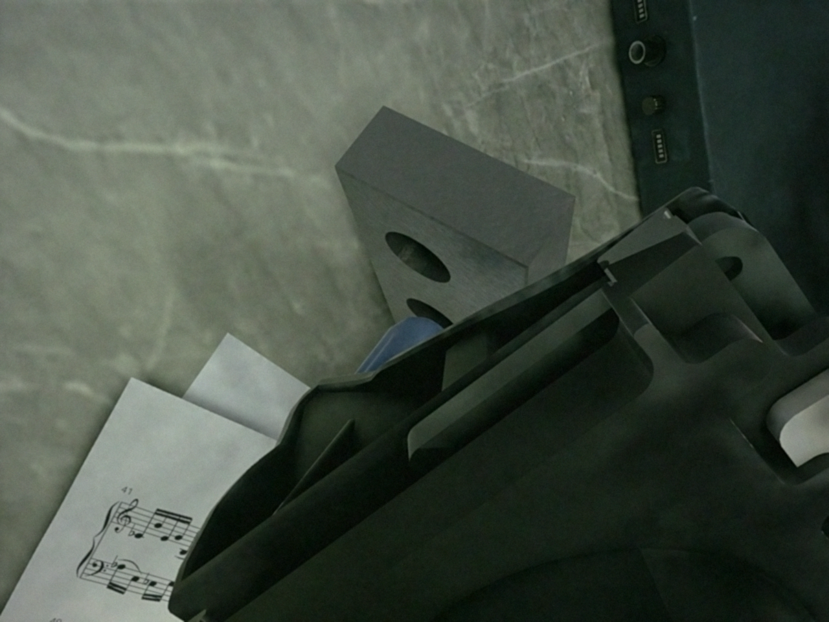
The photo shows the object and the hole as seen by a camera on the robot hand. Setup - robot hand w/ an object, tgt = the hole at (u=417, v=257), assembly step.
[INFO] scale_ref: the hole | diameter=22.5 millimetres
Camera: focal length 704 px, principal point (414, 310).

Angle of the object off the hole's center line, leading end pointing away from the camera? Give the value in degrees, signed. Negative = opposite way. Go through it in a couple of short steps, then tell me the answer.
Leading end at (435, 329)
10 mm back along its center line: (414, 357)
If it were straight, that would be at (415, 358)
The difference has a component of 0.3 px towards the camera
At about 0.8 px/mm, that's 0.3 / 0.8 = 0.4 mm
Its rear end leans asin(0.4 / 10) = 2° that way, so its leading end points away from the camera
So: 2
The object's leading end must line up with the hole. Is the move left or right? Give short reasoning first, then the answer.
Leading end at (435, 329), hole at (417, 257)
Gap along the axis ≈ 14.6 mm
Pushed straight in, it lands at (464, 288)
Its miss has a component of 56.0 px right
Scale that way ≈ 3.52 px/mm
Offset = 56.0 / 3.52 = 15.9 mm
So: left
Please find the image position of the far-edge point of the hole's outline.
(411, 268)
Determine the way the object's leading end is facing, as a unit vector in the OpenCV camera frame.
[0.58, -0.76, 0.30]
